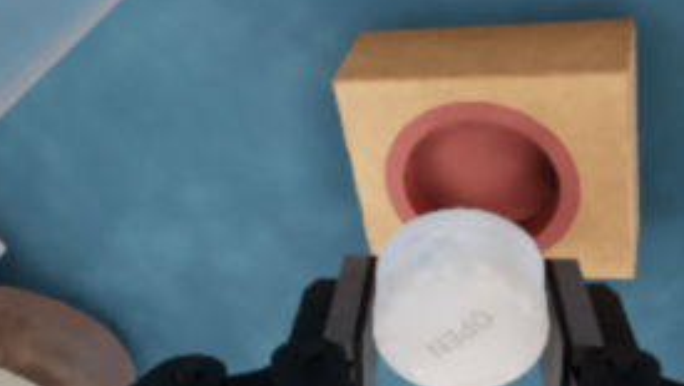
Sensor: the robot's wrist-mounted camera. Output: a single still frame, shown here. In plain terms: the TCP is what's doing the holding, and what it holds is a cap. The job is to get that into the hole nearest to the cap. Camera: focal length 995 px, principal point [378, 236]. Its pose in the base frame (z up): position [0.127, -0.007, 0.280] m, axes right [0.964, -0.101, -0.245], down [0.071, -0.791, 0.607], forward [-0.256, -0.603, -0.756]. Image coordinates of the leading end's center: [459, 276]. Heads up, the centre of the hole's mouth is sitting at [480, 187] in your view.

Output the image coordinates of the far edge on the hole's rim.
[463, 246]
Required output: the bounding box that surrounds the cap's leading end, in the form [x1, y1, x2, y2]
[375, 208, 544, 338]
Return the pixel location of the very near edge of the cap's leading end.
[478, 209]
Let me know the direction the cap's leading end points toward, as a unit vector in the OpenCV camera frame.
[0.06, -0.60, 0.80]
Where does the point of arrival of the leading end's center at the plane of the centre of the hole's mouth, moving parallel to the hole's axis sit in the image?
[482, 197]
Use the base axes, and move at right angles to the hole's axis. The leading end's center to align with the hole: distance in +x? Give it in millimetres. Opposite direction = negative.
-0.3
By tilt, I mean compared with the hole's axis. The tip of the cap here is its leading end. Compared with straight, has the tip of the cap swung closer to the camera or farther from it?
farther
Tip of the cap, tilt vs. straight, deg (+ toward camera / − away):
-4°
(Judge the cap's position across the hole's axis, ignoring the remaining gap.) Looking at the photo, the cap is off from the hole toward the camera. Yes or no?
No
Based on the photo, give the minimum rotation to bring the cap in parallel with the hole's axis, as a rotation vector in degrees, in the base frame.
[1, -11, 0]
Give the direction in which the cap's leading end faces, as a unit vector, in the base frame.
[-0.19, -0.01, -0.98]
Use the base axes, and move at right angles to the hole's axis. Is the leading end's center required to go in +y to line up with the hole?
Yes
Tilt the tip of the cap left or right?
Right
